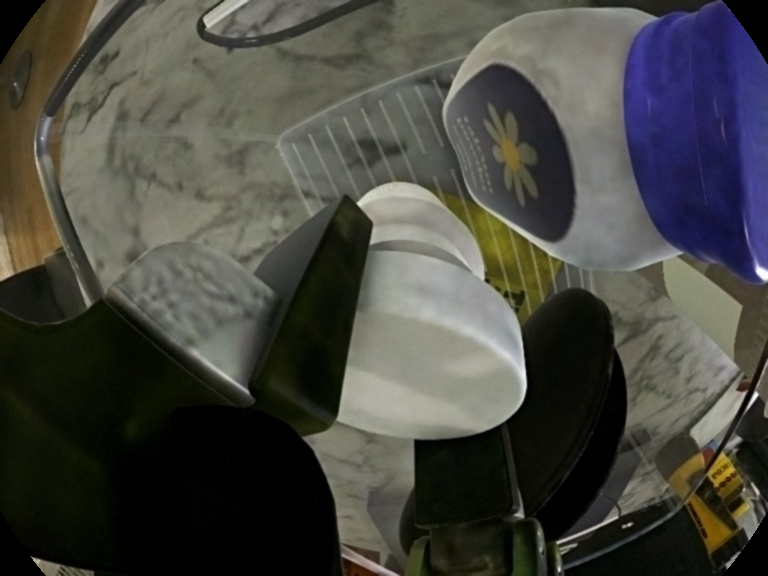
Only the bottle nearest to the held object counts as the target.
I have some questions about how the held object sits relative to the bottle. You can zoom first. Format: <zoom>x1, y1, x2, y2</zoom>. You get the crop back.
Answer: <zoom>250, 110, 630, 490</zoom>
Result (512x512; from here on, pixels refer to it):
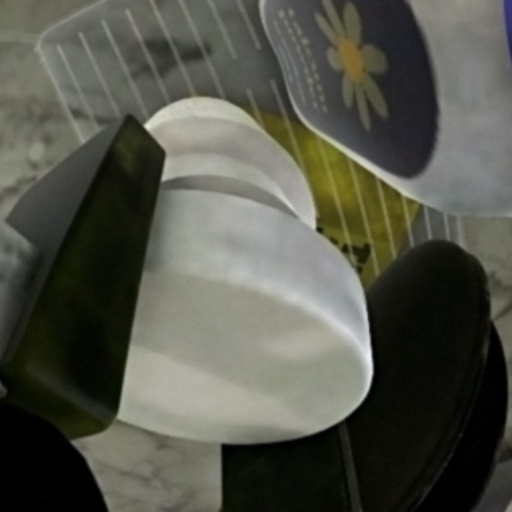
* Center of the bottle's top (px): (203,290)
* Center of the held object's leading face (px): (202,317)
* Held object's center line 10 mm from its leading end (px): (189,377)
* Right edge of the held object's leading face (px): (359,334)
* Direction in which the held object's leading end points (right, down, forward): [0.20, -0.69, 0.70]
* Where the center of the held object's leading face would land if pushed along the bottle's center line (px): (202,280)
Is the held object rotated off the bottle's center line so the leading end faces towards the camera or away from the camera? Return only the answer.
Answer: Towards
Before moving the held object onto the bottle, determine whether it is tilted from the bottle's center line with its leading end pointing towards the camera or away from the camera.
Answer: Towards
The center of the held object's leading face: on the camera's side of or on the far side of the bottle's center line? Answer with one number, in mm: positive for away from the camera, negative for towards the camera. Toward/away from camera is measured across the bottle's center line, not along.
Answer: -1.9
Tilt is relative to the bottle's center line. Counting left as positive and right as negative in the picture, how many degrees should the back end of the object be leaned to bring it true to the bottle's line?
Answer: -9.6°
